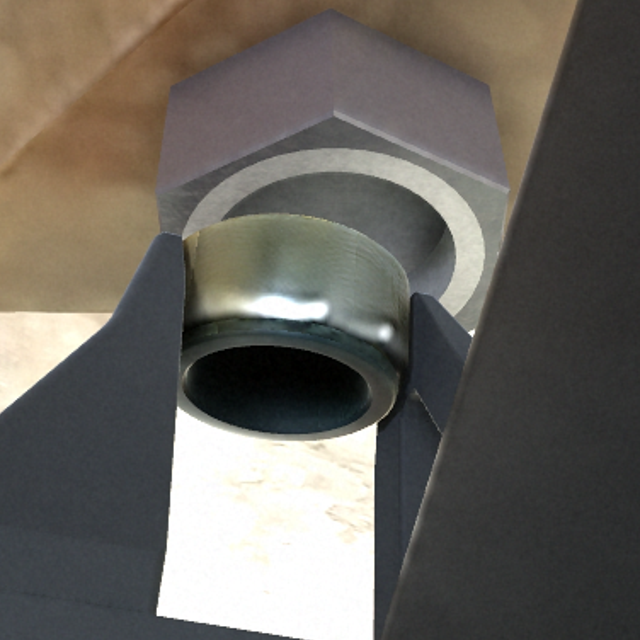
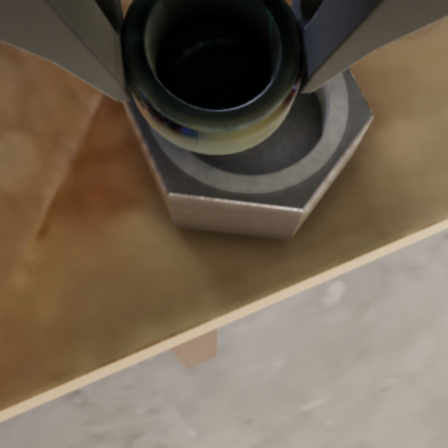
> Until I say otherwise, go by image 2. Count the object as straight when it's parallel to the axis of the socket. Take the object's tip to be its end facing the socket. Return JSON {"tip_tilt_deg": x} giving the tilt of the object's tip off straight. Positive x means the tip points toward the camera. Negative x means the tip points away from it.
{"tip_tilt_deg": -11}
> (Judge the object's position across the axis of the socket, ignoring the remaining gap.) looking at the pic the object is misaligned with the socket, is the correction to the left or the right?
to the right
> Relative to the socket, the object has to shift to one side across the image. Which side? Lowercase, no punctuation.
right
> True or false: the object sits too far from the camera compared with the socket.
True
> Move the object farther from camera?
No
